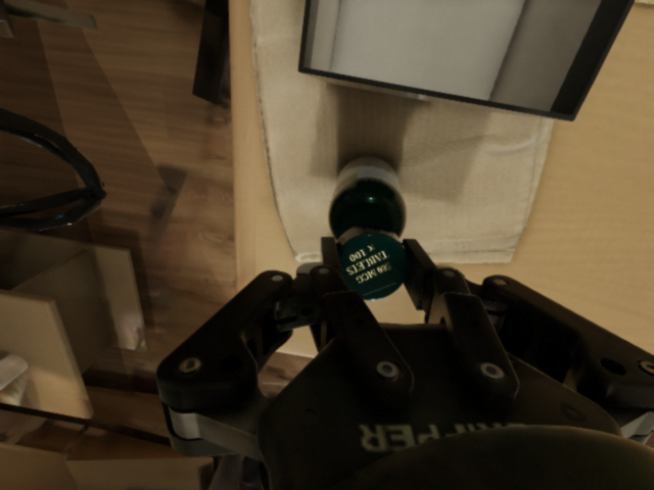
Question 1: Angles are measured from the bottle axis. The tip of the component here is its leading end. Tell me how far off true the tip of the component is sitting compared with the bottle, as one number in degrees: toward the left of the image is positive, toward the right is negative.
7°
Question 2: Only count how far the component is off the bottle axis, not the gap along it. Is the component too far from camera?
Yes
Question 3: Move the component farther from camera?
No
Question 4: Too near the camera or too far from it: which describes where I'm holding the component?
Too far from it.
